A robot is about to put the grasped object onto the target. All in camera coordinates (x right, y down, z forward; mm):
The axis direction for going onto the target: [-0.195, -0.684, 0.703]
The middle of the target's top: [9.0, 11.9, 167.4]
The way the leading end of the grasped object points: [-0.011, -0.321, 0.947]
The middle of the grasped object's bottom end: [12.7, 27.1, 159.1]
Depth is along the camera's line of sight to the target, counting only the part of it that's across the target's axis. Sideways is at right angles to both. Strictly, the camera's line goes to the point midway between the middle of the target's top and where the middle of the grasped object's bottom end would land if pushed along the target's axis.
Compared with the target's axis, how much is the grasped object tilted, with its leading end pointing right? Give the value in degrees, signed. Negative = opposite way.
+3

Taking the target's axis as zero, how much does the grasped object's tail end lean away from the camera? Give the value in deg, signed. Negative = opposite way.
-27

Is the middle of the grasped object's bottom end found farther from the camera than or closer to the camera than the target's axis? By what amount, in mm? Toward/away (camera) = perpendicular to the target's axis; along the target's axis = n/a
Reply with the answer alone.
farther, 5.2 mm
